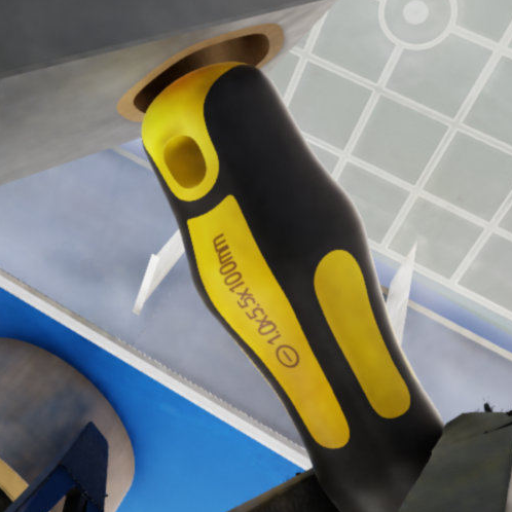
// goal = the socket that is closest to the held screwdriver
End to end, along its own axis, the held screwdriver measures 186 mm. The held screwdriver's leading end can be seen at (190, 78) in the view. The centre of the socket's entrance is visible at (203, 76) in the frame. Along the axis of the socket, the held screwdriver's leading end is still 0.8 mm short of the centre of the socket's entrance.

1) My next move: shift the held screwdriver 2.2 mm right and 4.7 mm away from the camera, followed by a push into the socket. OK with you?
Yes. It's already straight, so go ahead.
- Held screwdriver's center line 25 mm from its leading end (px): (259, 213)
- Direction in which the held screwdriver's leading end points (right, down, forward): [-0.45, -0.87, 0.19]
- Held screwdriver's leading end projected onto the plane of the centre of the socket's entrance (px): (188, 74)
